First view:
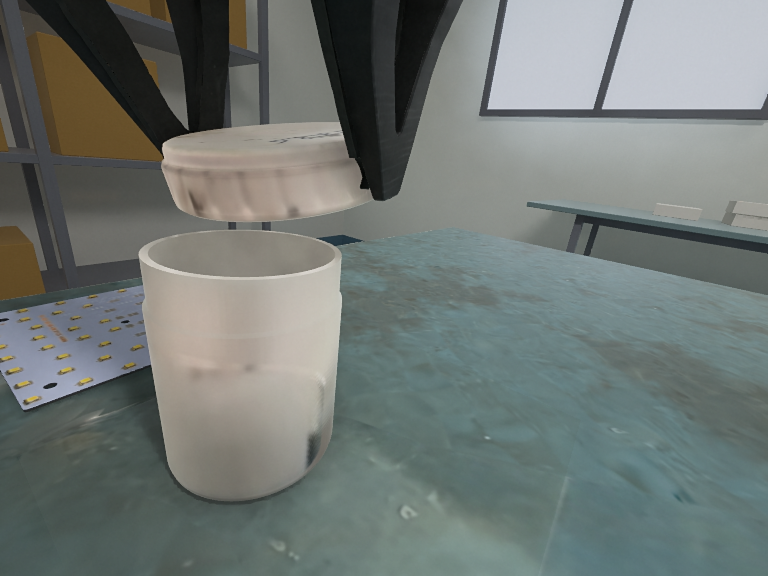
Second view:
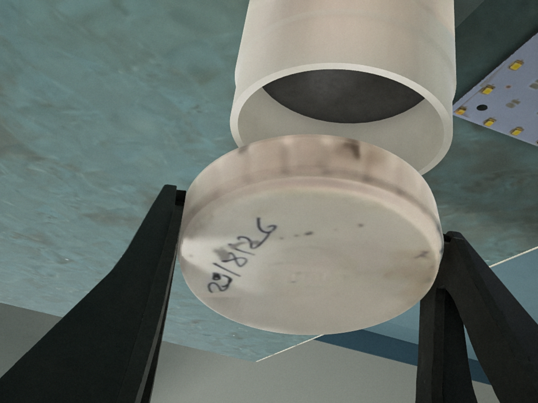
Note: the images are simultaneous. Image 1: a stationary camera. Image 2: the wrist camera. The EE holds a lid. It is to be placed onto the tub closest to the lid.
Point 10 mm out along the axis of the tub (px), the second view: [335, 172]
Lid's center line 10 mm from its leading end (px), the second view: [307, 256]
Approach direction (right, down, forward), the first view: [-0.10, 0.93, 0.35]
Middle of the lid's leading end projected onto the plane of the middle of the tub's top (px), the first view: [289, 242]
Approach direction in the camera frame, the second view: [0.13, -0.88, 0.47]
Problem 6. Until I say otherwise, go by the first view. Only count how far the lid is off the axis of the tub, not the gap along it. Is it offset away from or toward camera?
Away
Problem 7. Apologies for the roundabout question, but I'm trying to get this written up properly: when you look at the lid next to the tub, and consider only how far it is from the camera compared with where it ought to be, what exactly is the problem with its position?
It's too far from the camera
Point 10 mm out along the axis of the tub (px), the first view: [248, 214]
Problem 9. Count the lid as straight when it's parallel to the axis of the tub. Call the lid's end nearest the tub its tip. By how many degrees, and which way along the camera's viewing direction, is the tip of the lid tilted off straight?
7.8° away from the camera
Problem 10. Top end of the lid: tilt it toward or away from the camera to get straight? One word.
away
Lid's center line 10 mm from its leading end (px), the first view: [283, 153]
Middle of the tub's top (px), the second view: [338, 137]
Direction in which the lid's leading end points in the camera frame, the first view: [0.03, 0.86, 0.51]
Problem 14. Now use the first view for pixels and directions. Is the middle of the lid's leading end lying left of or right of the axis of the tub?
Right
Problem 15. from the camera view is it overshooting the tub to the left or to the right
to the right
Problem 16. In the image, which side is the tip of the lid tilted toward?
Right
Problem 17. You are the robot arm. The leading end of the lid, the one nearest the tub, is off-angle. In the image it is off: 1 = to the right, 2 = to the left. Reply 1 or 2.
1
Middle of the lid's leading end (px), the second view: [307, 223]
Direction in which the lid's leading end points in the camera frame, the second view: [0.04, -0.76, 0.64]
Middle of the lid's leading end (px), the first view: [289, 188]
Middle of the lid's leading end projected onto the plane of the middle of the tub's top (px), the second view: [314, 164]
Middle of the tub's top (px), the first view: [250, 249]
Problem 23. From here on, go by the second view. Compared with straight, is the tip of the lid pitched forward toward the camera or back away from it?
The tip is pitched back away from the camera.
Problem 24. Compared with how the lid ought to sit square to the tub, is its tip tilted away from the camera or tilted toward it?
Away from the camera
